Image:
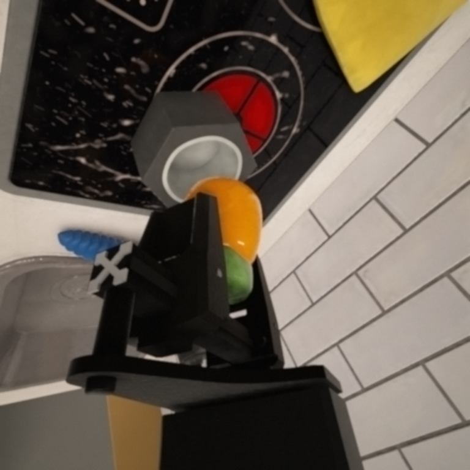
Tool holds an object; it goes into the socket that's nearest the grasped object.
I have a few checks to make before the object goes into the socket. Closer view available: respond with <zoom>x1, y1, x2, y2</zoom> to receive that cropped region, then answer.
<zoom>100, 110, 280, 290</zoom>
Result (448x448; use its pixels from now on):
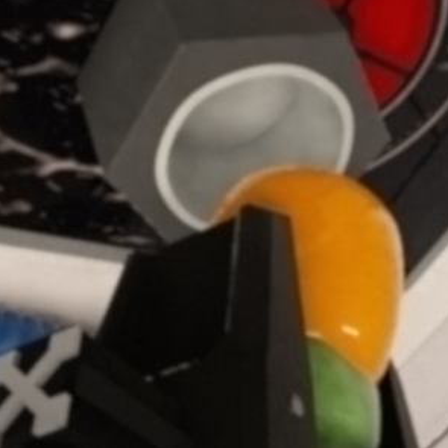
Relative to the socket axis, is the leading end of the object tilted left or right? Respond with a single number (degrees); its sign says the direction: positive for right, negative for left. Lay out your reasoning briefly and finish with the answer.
Leading end at (308, 215)
10 mm back along its center line: (301, 258)
If it were straight, that would be at (327, 252)
The difference has a component of 26.1 px left
At about 5.48 px/mm, that's 26.1 / 5.48 = 4.8 mm
Its rear end leans asin(4.8 / 10) = 29° that way, so its leading end points right
Answer: +29
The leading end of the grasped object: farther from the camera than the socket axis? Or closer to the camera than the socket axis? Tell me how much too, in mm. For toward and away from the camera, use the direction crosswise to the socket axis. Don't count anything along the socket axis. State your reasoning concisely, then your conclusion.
Leading end at (308, 215), socket at (258, 158)
Gap along the axis ≈ 22.3 mm
Pushed straight in, it lands at (271, 143)
Its miss has a component of 7.5 px closer to the camera
Scale that way ≈ 3.64 px/mm
Offset = 7.5 / 3.64 = 2.1 mm
Answer: Closer, 2.1 mm
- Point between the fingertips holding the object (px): (277, 304)
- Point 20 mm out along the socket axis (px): (290, 222)
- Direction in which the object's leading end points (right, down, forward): [0.11, -0.85, 0.52]
